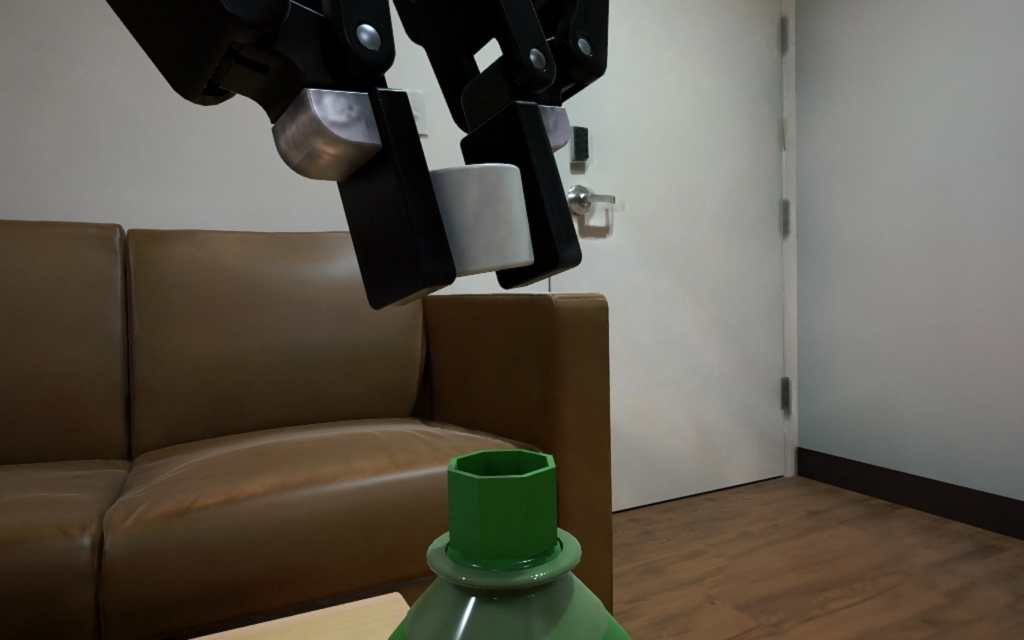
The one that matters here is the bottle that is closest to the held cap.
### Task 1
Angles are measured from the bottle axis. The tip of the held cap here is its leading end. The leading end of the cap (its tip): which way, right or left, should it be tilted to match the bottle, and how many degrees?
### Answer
Left, 8°
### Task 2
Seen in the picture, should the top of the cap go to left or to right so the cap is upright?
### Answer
right
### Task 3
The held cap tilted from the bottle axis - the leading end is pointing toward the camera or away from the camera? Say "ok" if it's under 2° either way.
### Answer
ok
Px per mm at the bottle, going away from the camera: 1.2
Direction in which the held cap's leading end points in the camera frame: [0.16, 0.98, 0.07]
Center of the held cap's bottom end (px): (465, 275)
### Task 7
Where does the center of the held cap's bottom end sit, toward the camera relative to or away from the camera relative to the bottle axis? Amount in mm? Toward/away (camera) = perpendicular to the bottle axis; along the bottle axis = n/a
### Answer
Toward, 1.6 mm
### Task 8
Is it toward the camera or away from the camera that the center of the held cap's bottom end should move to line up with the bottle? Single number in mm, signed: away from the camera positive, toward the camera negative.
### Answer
+1.6
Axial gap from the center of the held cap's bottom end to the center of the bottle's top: 41.0 mm
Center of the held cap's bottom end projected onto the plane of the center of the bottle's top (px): (471, 465)
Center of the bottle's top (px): (501, 462)
